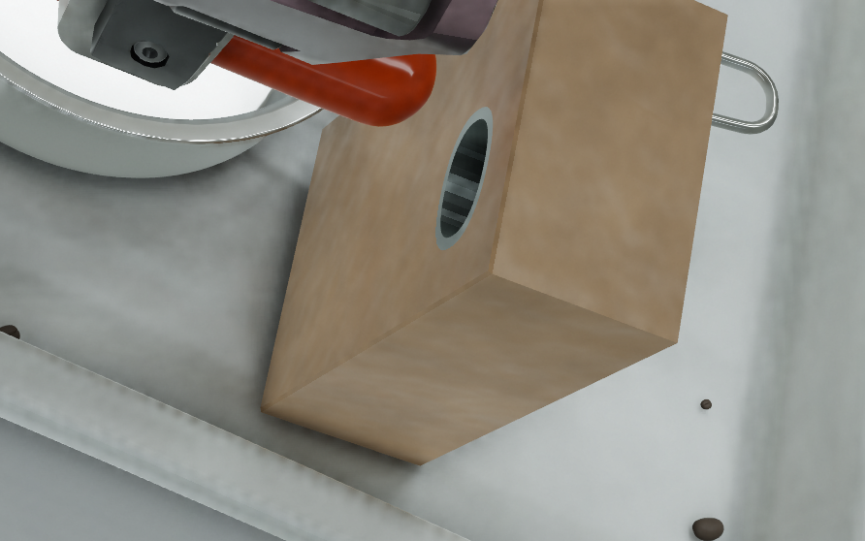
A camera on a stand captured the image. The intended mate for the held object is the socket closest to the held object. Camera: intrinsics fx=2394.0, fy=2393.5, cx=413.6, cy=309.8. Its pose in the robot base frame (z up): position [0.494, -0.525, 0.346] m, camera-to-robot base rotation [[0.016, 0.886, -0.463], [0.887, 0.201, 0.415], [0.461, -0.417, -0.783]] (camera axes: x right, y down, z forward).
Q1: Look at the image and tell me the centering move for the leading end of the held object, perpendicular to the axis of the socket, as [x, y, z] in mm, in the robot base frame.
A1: [10.3, -1.4, -4.3]

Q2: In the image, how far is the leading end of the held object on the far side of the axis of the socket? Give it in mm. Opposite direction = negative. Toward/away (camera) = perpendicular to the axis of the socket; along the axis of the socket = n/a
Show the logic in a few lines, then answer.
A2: Leading end at [430, 86], socket at [464, 178]
Gap along the axis ≈ 9.1 mm
Pushed straight in, it lands at [484, 108]
Its miss has a component of 6.9 px farther from the camera
Scale that way ≈ 2.32 px/mm
Offset = 6.9 / 2.32 = 3.0 mm
Answer: 3.0

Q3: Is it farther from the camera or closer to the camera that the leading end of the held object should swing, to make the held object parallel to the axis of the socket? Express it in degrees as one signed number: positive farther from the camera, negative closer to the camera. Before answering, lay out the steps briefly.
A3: If it were straight, the held object would be seen about 71° from end-on
It's seen about 72° from end-on
Its rear end leans 72 - 71 = 1° farther from the camera, so its leading end points closer to the camera
Answer: 1

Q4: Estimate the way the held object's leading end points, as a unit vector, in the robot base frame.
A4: [0.13, 0.99, 0.01]

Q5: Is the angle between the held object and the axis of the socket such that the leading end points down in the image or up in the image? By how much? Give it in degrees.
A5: 0°

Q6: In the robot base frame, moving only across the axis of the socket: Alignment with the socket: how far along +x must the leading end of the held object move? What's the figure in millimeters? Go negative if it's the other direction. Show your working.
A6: Move down in the image ≈ 10.8 mm, along [0.78, -0.11, -0.61]
Move farther from the camera ≈ -3.0 mm, along [-0.61, 0.08, -0.79]
x: 10.8 × 0.78 + -3.0 × -0.61 = 10.3 mm
Answer: 10.3

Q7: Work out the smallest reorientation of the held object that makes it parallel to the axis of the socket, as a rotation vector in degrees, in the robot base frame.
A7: [-1, 0, 0]
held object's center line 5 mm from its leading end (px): [401, 75]
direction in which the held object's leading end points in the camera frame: [0.89, 0.31, 0.34]
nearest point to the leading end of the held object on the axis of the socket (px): [410, 157]
